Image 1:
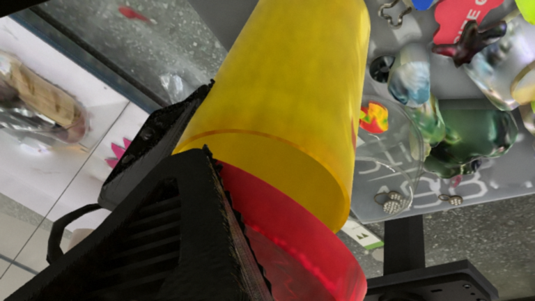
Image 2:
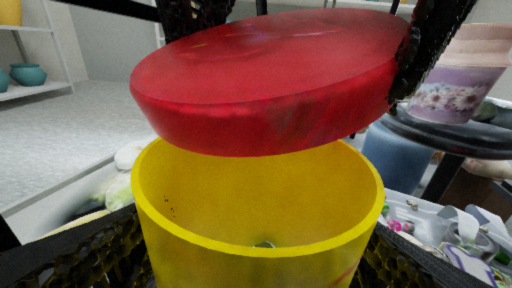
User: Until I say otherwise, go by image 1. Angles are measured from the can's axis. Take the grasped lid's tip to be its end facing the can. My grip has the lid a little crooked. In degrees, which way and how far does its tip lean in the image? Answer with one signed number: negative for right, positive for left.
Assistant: -17°
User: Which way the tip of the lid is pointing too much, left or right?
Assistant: It points too much to the right.
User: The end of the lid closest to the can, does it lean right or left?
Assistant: It leans right.
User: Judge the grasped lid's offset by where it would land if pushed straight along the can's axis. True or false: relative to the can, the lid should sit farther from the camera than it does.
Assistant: True
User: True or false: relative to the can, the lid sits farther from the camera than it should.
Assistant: False
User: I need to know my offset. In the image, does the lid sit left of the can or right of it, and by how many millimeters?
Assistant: Right of it, 4 mm
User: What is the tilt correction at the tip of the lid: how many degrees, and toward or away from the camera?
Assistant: 11° away from the camera
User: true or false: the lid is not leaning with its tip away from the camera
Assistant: true
